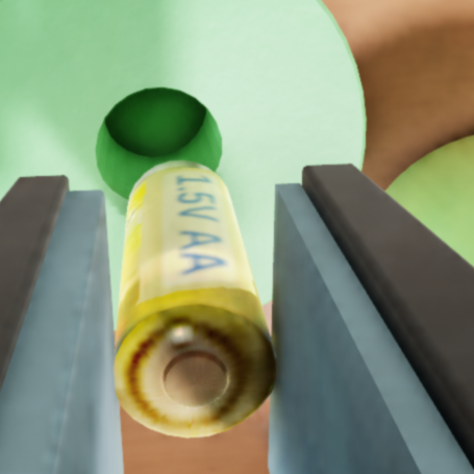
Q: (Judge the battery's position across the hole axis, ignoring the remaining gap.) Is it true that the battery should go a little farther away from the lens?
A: No
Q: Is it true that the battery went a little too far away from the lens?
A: Yes
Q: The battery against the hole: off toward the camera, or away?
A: away
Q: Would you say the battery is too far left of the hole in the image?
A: No
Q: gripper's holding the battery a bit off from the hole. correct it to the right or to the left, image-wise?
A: to the left
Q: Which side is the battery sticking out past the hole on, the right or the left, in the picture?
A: right
